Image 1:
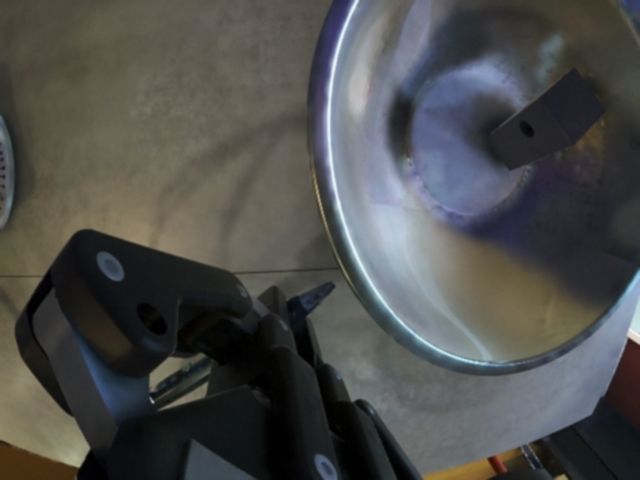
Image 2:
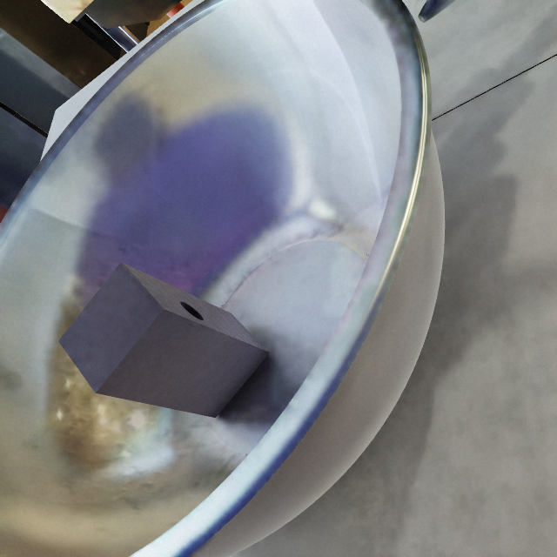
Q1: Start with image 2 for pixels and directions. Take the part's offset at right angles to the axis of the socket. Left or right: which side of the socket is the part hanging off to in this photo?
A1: left

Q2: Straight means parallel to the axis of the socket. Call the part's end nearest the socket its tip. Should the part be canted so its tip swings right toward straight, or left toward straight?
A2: Right

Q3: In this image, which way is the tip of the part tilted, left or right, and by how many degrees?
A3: Left, 4.3 degrees

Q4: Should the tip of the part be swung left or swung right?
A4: It should be swung right.

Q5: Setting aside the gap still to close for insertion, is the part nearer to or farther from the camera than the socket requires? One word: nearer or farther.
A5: nearer

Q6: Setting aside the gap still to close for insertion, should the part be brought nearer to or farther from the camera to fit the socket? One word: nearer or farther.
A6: farther

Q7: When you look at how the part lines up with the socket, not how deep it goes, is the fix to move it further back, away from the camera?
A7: Yes
